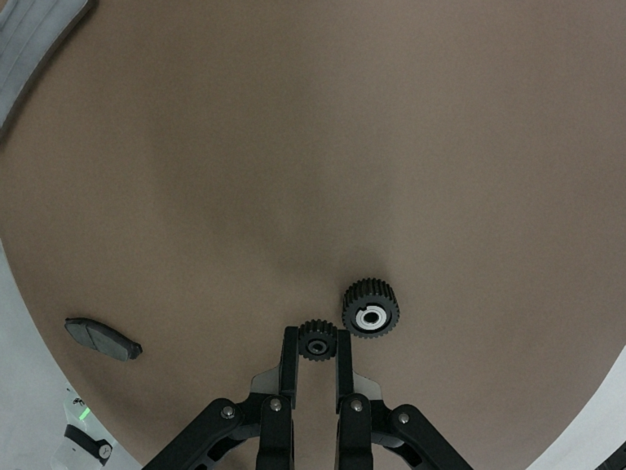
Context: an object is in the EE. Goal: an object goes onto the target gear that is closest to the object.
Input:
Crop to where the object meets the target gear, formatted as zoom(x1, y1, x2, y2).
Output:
zoom(230, 220, 480, 470)
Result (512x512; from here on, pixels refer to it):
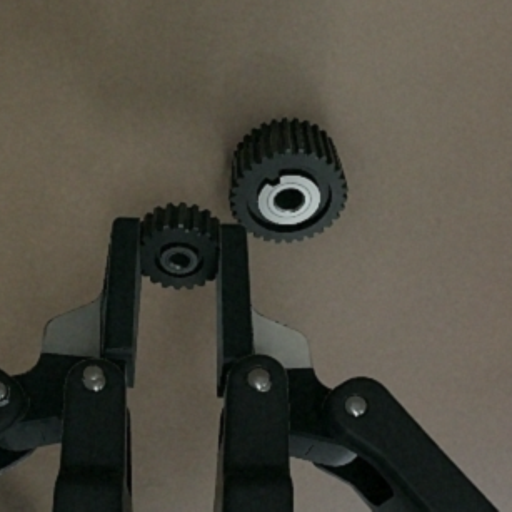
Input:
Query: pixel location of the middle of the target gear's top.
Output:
(289, 201)
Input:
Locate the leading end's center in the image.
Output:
(181, 235)
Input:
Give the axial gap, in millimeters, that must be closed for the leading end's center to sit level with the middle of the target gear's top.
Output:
11.6 mm
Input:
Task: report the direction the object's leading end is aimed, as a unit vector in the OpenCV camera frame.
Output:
[0.07, -0.35, 0.93]
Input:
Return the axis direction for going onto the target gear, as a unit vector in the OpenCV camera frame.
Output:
[0.09, -0.36, 0.93]
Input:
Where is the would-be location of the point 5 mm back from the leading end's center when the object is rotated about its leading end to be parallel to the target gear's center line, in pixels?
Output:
(179, 248)
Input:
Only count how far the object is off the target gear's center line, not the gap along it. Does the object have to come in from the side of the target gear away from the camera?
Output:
Yes
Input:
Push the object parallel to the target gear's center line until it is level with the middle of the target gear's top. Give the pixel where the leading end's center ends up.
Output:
(184, 207)
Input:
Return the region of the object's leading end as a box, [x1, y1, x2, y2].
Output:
[137, 201, 224, 266]
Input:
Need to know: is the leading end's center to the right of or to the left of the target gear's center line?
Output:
Left
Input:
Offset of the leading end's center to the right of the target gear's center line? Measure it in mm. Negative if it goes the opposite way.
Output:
-28.5
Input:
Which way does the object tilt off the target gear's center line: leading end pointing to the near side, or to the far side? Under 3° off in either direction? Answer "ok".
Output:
ok
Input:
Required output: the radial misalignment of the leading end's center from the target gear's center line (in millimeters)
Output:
28.6 mm
